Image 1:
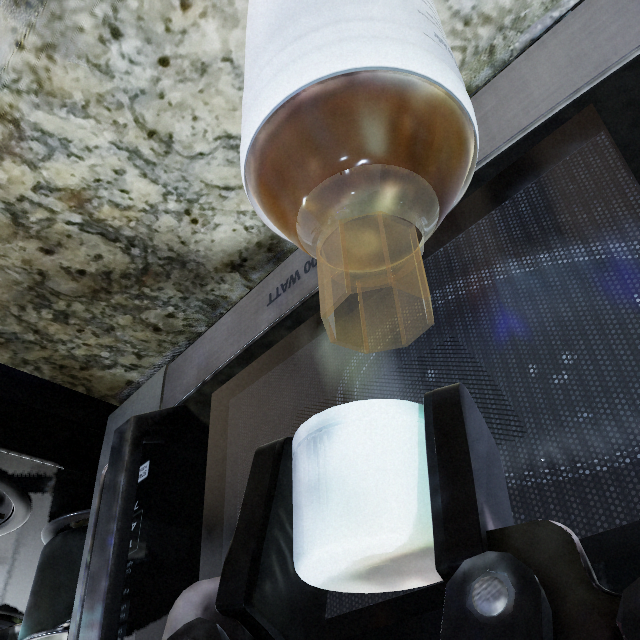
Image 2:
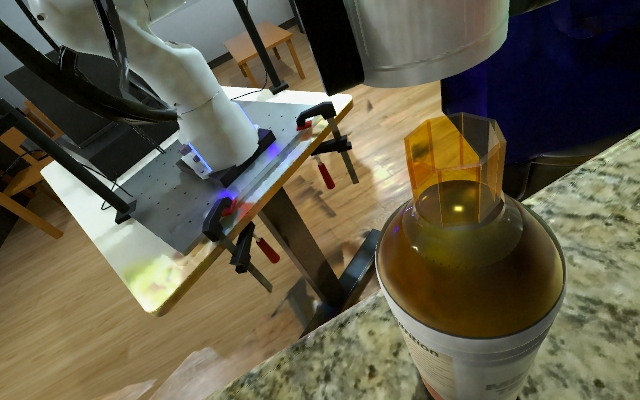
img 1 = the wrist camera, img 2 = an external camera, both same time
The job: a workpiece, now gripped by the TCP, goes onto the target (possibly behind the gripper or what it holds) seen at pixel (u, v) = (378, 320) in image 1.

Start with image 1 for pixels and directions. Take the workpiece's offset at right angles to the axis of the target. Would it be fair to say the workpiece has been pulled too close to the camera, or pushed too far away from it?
pushed
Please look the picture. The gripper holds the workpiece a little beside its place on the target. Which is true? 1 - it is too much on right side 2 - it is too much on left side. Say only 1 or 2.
2
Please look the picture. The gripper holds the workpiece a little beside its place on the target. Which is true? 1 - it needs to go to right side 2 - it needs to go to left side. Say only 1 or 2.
1
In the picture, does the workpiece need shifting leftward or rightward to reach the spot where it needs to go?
It needs shifting rightward.
